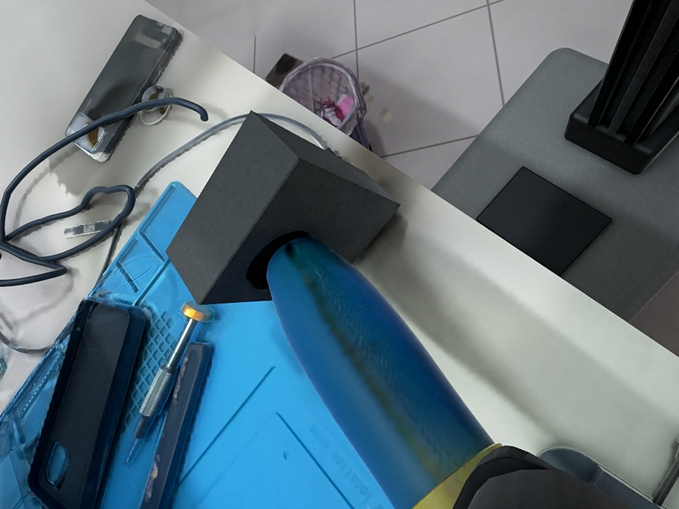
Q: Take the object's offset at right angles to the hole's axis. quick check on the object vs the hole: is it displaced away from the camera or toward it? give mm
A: away from the camera, 1.8 mm

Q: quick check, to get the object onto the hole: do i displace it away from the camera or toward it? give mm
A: toward the camera, 1.8 mm

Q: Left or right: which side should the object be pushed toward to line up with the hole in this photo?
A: left

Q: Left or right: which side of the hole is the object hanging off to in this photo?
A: right

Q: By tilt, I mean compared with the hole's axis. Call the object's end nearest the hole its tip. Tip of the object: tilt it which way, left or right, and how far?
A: 3° to the left

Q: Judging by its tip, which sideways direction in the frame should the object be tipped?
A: Left

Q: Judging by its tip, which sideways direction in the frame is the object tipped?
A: Right

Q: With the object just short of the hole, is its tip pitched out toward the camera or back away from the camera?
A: Back away from the camera

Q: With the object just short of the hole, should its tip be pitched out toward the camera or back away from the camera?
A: Out toward the camera

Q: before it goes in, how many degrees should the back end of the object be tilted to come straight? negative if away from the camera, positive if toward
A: -13°
